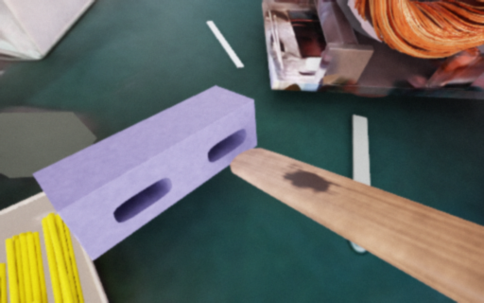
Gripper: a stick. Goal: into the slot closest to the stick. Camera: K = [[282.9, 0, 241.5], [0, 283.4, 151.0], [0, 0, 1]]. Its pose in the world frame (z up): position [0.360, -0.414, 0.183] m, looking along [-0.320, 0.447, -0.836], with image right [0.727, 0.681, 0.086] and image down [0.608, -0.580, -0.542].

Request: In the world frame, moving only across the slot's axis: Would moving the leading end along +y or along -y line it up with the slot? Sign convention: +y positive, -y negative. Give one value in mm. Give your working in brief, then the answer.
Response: Move down in the image ≈ -2.2 mm, along [0.19, -0.84, -0.51]
Move farther from the camera ≈ -3.6 mm, along [0.29, 0.54, -0.79]
y: -2.2 × -0.84 + -3.6 × 0.54 = -0.1 mm
Final answer: -0.1
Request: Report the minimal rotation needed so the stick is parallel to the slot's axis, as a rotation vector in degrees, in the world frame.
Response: [0, 5, -1]
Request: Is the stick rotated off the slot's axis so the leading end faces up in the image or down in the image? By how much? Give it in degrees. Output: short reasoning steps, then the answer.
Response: Leading end at [239, 156]
50 mm back along its center line: [325, 195]
If it were straight, that would be at [324, 203]
The difference has a component of 7.3 px up in the image
At about 2.47 px/mm, that's 7.3 / 2.47 = 3.0 mm
Its tail end leans asin(3.0 / 50) = 3° that way, so its leading end points down in the image
Final answer: down, 3°
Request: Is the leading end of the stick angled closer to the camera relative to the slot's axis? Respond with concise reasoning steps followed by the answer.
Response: If it were straight, the stick would be seen about 54° from end-on
It's seen about 49° from end-on
Its tail end leans 54 - 49 = 5° closer to the camera, so its leading end points farther from the camera
Final answer: no
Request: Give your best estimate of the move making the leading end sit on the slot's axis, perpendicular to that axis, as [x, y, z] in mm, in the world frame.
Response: [-1.5, 0.0, 3.9]
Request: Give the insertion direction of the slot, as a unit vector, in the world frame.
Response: [-0.94, 0.00, -0.35]
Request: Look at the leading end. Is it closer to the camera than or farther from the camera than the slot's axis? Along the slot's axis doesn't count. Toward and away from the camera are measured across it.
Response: farther
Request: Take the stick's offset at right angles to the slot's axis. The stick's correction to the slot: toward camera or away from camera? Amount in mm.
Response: Toward camera, 3.6 mm.
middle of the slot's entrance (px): [228, 145]
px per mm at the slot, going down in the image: 1.9
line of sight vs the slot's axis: 51°
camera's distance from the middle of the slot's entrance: 14.7 cm
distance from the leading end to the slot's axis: 4.2 mm
